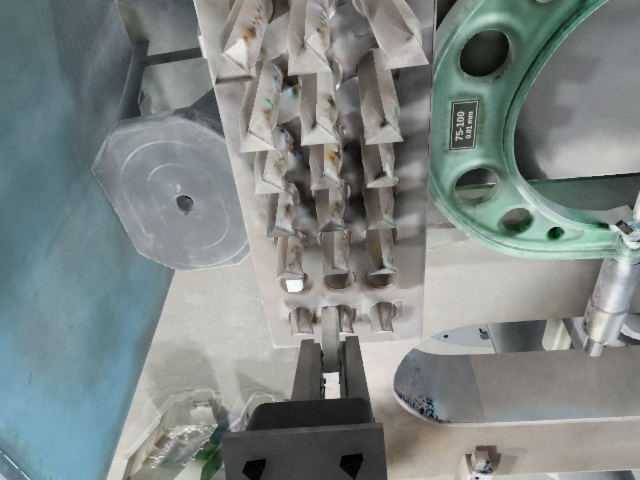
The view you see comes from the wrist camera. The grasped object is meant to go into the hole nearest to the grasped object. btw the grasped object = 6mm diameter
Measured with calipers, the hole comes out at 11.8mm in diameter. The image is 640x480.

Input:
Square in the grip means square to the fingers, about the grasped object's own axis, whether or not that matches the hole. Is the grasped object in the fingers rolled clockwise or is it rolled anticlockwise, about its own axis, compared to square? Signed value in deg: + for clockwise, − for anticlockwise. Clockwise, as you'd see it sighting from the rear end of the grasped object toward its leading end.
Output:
0

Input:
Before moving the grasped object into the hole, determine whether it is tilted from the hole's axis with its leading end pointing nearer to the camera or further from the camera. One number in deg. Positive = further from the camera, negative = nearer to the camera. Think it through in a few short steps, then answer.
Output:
Leading end at [329, 310]
20 mm back along its center line: [331, 359]
If it were straight, that would be at [330, 353]
The difference has a component of 6.5 px further from the camera
At about 1.86 px/mm, that's 6.5 / 1.86 = 3.5 mm
Its rear end leans asin(3.5 / 20) = 10° that way, so its leading end points nearer to the camera
So: -10

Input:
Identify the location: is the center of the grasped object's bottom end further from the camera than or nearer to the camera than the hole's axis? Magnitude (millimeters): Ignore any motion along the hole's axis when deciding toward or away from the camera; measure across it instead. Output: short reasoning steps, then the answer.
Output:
Leading end at [329, 310], hole at [339, 279]
Gap along the axis ≈ 14.4 mm
Pushed straight in, it lands at [329, 283]
Its miss has a component of 3.8 px further from the camera
Scale that way ≈ 1.86 px/mm
Offset = 3.8 / 1.86 = 2.0 mm
So: further, 2.0 mm

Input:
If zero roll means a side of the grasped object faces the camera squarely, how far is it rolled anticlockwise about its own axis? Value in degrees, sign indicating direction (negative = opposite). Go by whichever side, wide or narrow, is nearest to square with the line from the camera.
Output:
4
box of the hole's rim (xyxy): [324, 268, 354, 290]
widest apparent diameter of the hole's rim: 30 px
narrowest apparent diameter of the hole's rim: 22 px
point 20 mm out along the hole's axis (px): [340, 317]
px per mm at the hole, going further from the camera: 1.9
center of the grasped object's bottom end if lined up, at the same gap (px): [339, 306]
